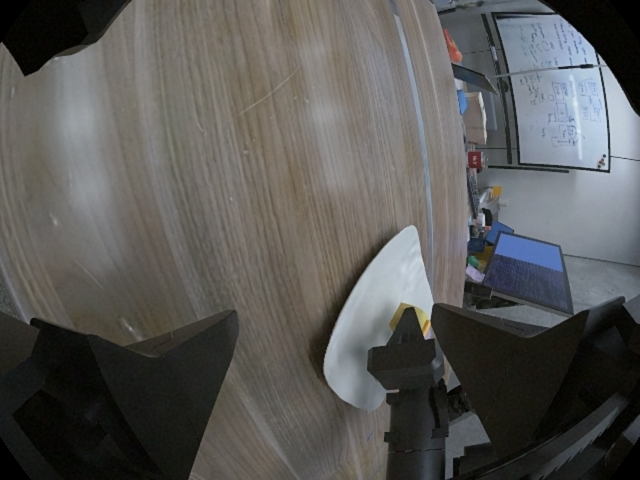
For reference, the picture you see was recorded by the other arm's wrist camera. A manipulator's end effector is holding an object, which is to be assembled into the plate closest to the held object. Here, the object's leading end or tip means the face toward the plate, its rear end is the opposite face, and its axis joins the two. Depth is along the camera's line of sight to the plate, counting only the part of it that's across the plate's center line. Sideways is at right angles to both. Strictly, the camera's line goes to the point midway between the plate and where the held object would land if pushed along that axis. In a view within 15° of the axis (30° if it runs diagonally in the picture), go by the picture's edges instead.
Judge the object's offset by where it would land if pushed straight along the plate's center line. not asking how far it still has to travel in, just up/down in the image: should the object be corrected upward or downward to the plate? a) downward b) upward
a
